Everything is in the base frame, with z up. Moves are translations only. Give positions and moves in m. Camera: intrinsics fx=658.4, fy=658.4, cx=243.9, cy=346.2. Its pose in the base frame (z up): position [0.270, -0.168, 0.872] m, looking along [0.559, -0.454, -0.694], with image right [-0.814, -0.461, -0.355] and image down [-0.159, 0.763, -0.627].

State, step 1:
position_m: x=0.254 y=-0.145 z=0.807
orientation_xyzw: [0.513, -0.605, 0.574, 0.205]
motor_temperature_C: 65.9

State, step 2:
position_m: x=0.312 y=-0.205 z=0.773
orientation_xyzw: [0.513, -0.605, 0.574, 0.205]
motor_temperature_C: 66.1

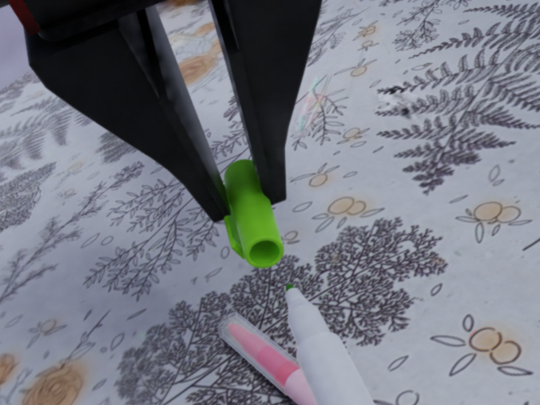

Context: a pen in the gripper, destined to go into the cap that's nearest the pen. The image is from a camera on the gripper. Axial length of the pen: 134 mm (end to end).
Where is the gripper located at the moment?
x=0.312 y=-0.205 z=0.773
